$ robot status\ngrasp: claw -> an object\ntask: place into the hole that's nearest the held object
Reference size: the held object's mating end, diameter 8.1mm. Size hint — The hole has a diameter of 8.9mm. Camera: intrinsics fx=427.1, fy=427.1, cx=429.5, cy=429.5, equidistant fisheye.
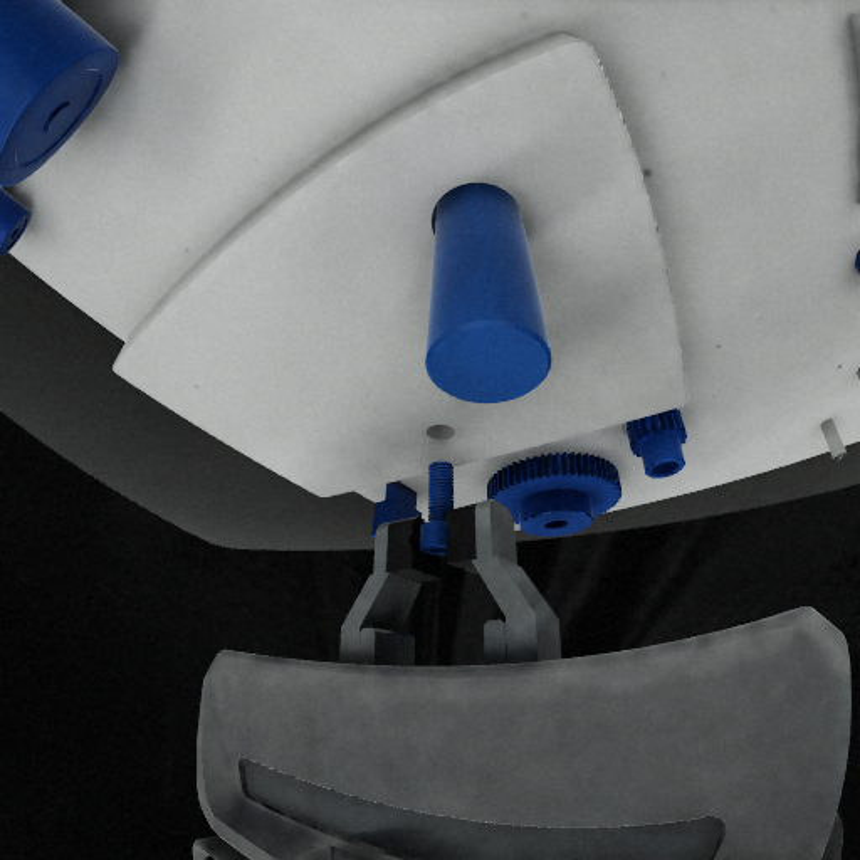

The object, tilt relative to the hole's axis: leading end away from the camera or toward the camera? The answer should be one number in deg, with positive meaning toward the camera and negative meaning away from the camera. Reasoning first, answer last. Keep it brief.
If it were straight, the object would be seen about 62° from end-on
It's seen about 66° from end-on
Its back end leans 66 - 62 = 4° away from the camera, so its leading end points toward the camera
Answer: 4

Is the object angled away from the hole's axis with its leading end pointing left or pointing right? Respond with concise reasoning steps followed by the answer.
Leading end at [441, 466]
20 mm back along its center line: [441, 524]
If it were straight, that would be at [439, 523]
The difference has a component of 2.5 px right
At about 3.24 px/mm, that's 2.5 / 3.24 = 0.8 mm
Its back end leans asin(0.8 / 20) = 2° that way, so its leading end points left
Answer: Left

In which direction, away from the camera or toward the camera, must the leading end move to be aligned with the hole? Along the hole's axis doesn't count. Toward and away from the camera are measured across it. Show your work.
Leading end at [441, 466], hole at [440, 432]
Gap along the axis ≈ 6.3 mm
Pushed straight in, it lands at [441, 449]
Its miss has a component of 16.8 px away from the camera
Scale that way ≈ 1.58 px/mm
Offset = 16.8 / 1.58 = 10.6 mm
Answer: Toward

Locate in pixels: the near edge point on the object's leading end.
[441, 461]

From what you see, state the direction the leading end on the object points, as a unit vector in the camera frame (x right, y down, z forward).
[0.00, -0.87, 0.49]

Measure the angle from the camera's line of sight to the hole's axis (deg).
58°
